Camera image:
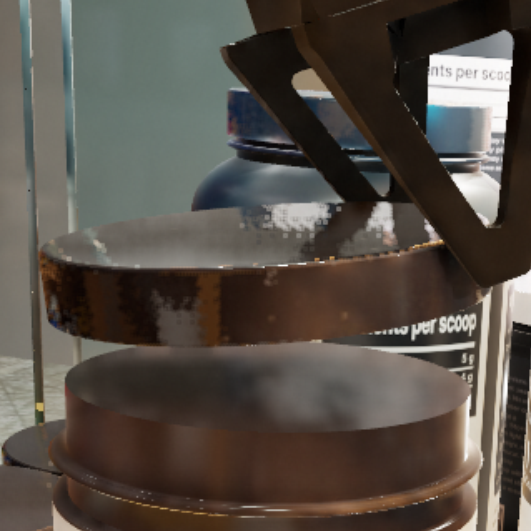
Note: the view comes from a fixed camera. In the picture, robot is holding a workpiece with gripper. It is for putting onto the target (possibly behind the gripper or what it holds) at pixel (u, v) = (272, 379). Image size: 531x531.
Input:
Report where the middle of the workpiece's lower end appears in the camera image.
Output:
(274, 297)
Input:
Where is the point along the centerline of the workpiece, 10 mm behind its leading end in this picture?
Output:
(271, 262)
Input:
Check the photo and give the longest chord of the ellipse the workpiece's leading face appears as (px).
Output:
445
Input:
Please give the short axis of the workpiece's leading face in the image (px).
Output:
81
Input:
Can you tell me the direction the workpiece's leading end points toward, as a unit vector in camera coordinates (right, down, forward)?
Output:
[0.04, 0.95, 0.32]
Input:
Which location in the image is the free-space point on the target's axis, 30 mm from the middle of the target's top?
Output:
(274, 275)
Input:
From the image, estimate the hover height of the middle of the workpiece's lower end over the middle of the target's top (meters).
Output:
0.0237
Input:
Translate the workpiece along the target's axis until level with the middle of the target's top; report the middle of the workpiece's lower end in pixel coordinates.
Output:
(273, 379)
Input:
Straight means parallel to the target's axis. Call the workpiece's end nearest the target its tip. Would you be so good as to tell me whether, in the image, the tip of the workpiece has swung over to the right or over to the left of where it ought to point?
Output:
It has swung 6° over to the right.
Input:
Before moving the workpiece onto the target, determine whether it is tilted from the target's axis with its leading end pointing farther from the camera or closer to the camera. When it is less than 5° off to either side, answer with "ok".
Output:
ok
